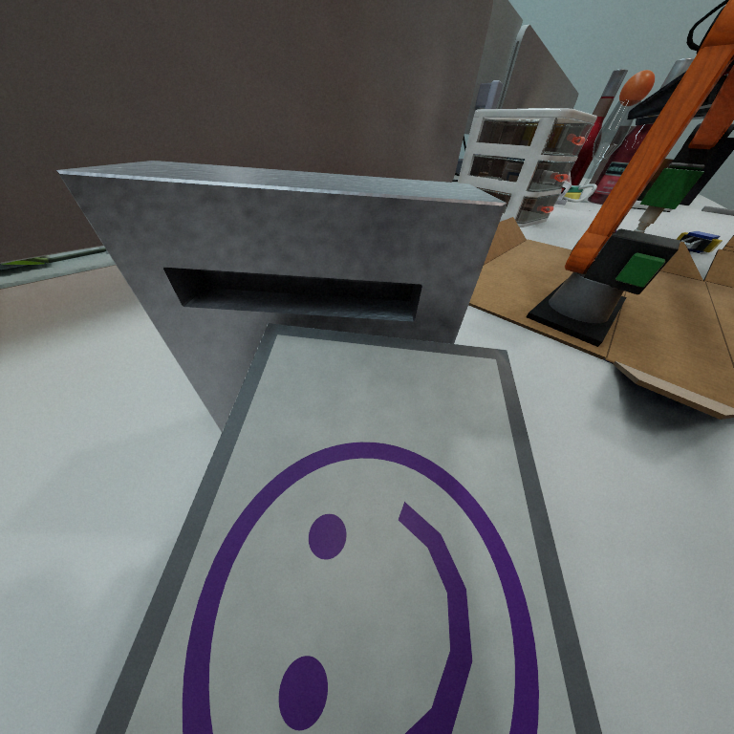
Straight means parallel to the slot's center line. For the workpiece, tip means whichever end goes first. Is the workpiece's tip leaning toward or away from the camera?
It's leaning toward the camera.

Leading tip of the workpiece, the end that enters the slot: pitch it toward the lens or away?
Away

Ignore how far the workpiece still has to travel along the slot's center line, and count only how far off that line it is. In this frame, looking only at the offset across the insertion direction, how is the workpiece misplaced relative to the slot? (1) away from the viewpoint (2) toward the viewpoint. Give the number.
1

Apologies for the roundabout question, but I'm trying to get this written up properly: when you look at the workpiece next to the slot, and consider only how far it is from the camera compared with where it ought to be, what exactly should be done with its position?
Move it closer to the camera

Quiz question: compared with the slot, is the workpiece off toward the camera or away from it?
Away from it

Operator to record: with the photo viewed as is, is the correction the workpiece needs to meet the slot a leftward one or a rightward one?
Leftward
